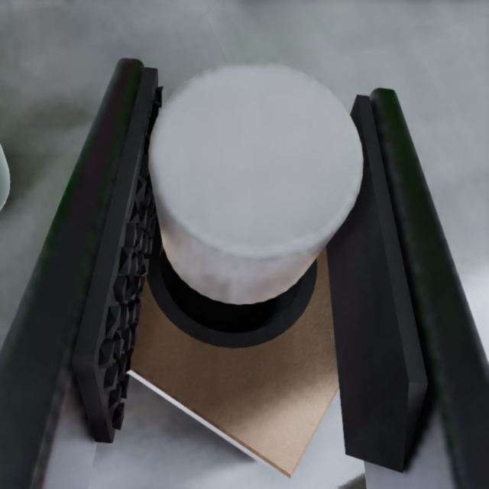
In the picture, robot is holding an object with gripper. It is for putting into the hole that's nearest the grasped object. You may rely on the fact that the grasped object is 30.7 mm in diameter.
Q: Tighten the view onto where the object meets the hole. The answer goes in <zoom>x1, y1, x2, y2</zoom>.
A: <zoom>100, 110, 390, 400</zoom>
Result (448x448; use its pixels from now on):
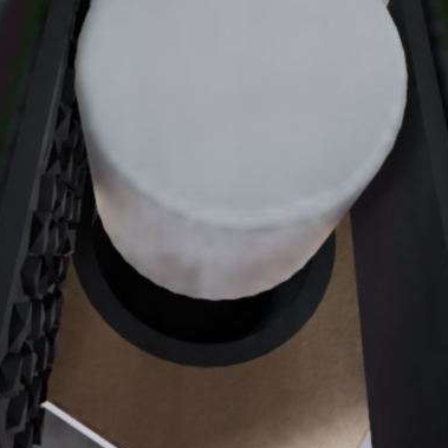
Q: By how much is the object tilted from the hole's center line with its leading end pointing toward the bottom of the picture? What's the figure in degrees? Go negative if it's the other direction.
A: 0
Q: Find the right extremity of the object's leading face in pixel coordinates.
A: [335, 185]
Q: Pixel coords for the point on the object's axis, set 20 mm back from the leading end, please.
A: [230, 123]
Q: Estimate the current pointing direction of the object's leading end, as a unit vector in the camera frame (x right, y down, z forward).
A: [-0.08, 0.28, 0.96]
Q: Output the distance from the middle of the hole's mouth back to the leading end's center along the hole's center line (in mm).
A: 13.7
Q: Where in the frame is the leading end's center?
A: [216, 182]
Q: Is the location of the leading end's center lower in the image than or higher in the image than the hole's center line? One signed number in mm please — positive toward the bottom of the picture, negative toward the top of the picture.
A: -2.8
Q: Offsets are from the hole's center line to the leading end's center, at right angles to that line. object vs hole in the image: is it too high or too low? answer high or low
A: high
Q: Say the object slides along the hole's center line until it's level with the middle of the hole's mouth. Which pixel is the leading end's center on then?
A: [197, 211]
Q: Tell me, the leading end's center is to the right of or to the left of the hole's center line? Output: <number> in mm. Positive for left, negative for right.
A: 1.3
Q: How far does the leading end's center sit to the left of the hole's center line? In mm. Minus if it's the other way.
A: 1.3
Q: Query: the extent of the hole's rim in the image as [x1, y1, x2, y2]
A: [92, 125, 314, 343]
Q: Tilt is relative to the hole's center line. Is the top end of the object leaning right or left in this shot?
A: Left.
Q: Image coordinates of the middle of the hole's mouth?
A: [206, 230]
